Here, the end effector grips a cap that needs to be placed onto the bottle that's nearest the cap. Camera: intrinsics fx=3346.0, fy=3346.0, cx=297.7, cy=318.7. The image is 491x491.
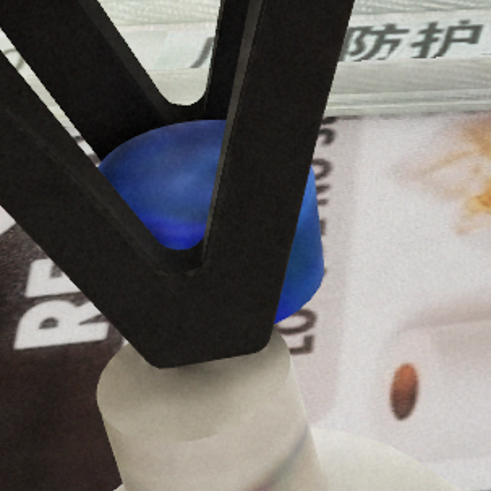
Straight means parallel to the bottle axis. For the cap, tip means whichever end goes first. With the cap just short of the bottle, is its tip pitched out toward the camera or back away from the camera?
Out toward the camera
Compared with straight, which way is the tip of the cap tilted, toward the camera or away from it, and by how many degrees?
Toward the camera, 4°
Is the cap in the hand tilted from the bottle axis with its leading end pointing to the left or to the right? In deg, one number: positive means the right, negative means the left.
-7
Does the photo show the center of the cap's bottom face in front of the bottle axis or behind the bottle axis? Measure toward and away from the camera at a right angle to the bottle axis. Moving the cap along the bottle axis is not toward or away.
Behind
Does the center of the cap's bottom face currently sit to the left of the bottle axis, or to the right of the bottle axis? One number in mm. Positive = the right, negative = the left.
+5
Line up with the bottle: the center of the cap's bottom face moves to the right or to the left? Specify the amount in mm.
5 mm left
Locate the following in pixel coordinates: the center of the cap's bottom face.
(210, 277)
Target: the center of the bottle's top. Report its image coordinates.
(193, 376)
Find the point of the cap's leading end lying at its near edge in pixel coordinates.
(229, 338)
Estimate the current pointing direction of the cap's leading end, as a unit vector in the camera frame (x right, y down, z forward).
[0.10, 0.83, 0.55]
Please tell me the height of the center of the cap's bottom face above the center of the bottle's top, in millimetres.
5
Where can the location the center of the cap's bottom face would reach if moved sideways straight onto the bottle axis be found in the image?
(184, 346)
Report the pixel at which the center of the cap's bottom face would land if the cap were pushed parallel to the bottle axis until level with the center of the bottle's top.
(218, 307)
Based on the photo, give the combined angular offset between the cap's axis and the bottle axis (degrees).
8
